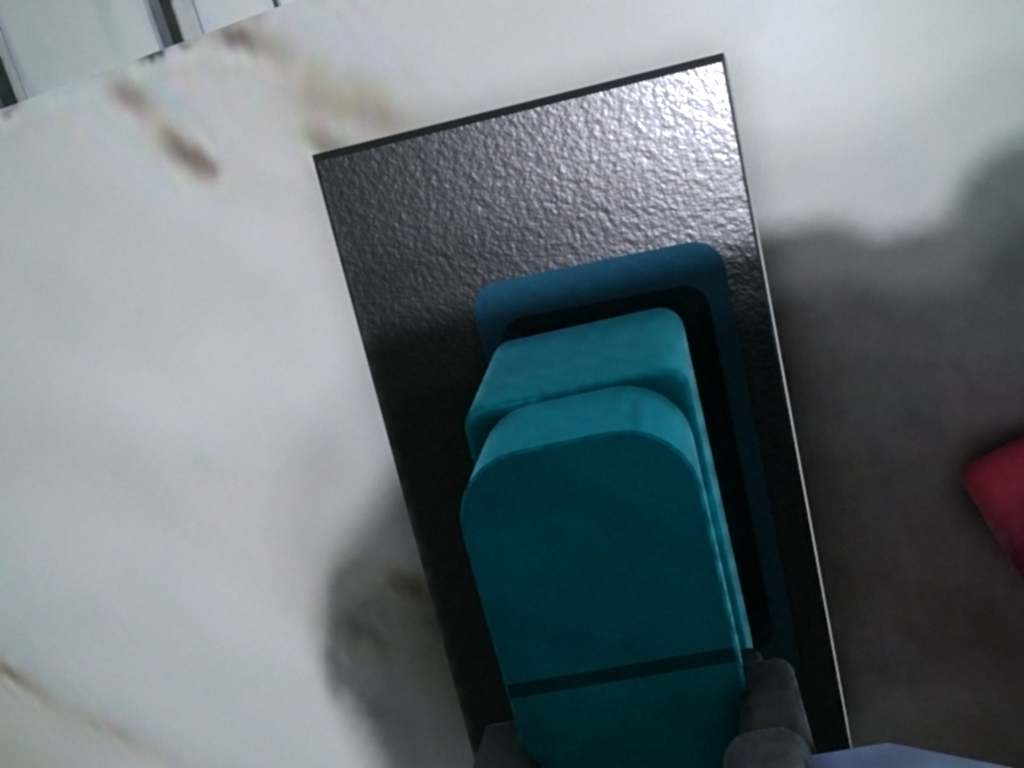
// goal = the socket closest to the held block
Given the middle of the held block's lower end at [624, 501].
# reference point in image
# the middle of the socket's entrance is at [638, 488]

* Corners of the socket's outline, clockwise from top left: [497, 322], [704, 281], [776, 650], [580, 671]
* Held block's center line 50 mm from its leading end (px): [620, 646]
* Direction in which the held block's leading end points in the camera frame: [0.11, -0.27, 0.96]
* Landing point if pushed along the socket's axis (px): [627, 491]
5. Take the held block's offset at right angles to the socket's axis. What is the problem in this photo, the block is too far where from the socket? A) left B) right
A
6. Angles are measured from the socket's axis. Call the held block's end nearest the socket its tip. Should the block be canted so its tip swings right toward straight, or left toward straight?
Right
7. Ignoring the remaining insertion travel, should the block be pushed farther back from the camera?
No.
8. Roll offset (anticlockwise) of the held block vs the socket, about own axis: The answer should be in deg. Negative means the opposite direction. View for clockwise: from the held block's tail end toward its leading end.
1
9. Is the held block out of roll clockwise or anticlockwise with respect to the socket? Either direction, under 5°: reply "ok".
ok
